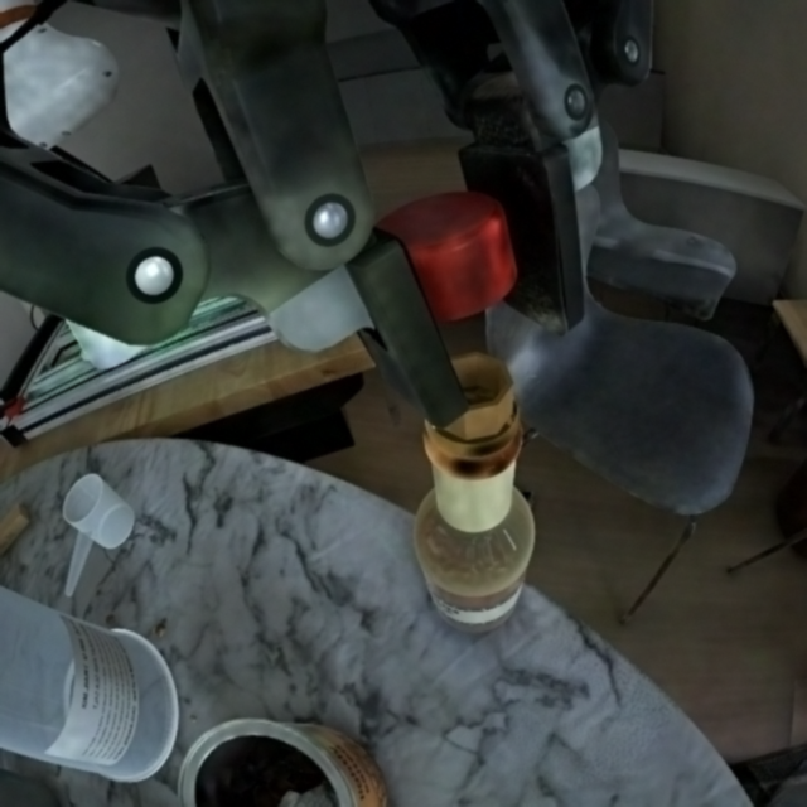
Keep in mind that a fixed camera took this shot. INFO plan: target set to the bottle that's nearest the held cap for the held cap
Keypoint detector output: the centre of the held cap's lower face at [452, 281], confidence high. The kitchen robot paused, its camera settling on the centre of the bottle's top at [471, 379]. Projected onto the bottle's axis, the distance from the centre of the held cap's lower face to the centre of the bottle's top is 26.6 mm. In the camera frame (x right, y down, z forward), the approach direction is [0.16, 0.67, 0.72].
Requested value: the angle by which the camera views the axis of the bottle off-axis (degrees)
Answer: 46°
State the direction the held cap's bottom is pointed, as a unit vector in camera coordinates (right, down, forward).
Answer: [0.32, 0.64, 0.71]
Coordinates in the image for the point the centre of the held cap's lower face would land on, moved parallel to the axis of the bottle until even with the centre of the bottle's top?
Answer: [461, 381]
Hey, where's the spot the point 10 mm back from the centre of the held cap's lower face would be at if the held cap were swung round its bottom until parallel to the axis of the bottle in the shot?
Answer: [447, 233]
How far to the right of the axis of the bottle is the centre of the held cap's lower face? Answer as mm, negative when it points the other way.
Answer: -2.1
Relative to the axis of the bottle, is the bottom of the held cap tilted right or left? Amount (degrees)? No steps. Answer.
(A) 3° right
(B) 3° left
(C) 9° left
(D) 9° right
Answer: D
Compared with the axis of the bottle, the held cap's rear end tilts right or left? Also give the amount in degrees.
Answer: Left, 9°
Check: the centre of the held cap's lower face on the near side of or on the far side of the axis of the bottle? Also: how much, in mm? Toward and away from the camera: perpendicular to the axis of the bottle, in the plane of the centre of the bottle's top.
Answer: Near side, 0.4 mm
